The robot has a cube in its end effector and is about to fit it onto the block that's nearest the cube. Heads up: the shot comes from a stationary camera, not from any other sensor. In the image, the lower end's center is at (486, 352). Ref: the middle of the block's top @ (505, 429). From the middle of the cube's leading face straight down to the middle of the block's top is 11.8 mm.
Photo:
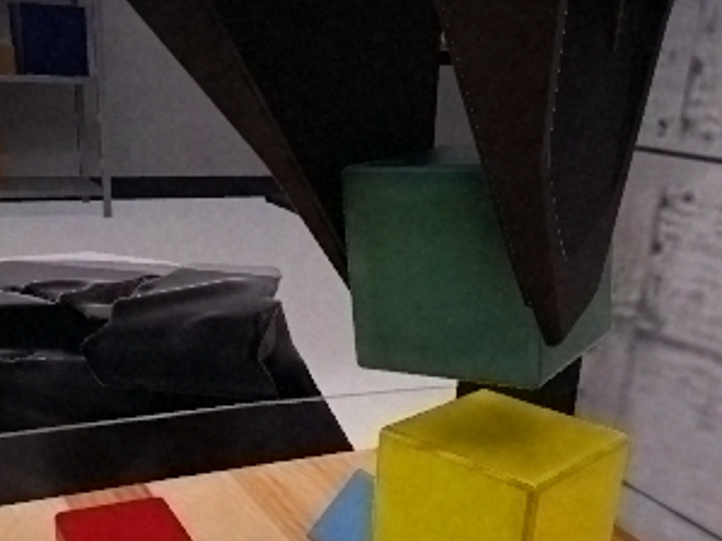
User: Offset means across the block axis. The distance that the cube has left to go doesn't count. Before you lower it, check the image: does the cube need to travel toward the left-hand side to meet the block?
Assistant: No
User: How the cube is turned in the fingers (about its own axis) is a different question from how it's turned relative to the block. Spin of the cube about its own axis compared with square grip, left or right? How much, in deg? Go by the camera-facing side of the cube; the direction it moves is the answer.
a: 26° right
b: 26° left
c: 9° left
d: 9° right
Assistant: d
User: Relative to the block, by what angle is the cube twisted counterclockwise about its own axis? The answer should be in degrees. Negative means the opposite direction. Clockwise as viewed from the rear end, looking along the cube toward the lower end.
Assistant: 8
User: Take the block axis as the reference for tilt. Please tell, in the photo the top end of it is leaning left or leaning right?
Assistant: left
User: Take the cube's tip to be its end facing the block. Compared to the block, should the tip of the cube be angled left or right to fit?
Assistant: Left.
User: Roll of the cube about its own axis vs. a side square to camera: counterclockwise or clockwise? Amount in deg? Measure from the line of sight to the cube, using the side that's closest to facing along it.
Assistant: 27° clockwise
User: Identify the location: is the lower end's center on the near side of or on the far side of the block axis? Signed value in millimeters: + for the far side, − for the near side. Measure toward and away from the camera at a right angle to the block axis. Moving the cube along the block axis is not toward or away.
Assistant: 1.1
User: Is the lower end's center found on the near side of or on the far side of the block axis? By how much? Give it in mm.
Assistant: 1.1 mm to the far side
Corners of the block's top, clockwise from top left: (376, 426), (482, 385), (632, 433), (536, 486)
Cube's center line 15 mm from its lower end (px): (483, 253)
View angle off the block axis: 69°
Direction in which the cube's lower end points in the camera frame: [0.08, 0.93, 0.37]
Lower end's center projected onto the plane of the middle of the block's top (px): (478, 423)
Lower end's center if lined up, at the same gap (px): (514, 357)
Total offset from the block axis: 4.4 mm
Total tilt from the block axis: 8°
